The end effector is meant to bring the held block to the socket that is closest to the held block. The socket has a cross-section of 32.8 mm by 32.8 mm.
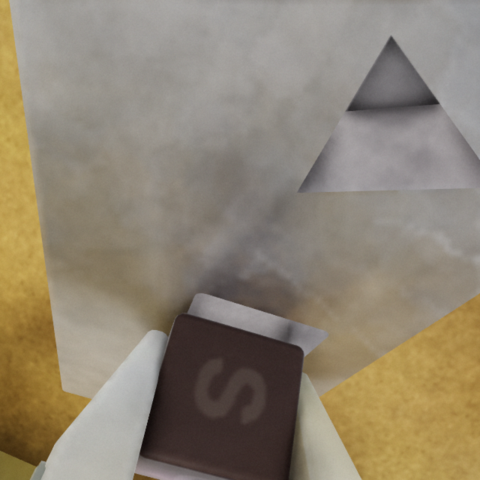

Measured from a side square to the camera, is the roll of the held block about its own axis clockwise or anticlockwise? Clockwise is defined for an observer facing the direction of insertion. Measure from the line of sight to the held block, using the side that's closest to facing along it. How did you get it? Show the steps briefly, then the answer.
Across its leading end, its midline runs from [170, 331] to [285, 365]
Square to the camera, that would run from [170, 335] to [288, 362]
So it's rolled about 9° clockwise
So: clockwise

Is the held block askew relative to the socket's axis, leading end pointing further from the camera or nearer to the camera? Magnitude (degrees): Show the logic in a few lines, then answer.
If it were straight, the held block would be seen about 68° from end-on
It's seen about 69° from end-on
Its rear end leans 69 - 68 = 1° further from the camera, so its leading end points nearer to the camera
So: 1 degree nearer

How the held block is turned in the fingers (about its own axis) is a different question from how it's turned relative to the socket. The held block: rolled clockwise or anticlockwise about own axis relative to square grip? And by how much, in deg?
1 degree anticlockwise

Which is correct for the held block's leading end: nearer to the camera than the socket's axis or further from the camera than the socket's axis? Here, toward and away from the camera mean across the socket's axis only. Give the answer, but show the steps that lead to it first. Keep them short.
Leading end at [228, 348], socket at [245, 338]
Gap along the axis ≈ 2.1 mm
Pushed straight in, it lands at [230, 341]
Its miss has a component of 6.5 px further from the camera
Scale that way ≈ 1.58 px/mm
Offset = 6.5 / 1.58 = 4.1 mm
So: further
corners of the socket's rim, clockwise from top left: [196, 291], [332, 332], [284, 374], [174, 342]
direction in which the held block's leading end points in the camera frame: [0.19, -0.81, 0.56]
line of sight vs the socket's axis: 66 degrees
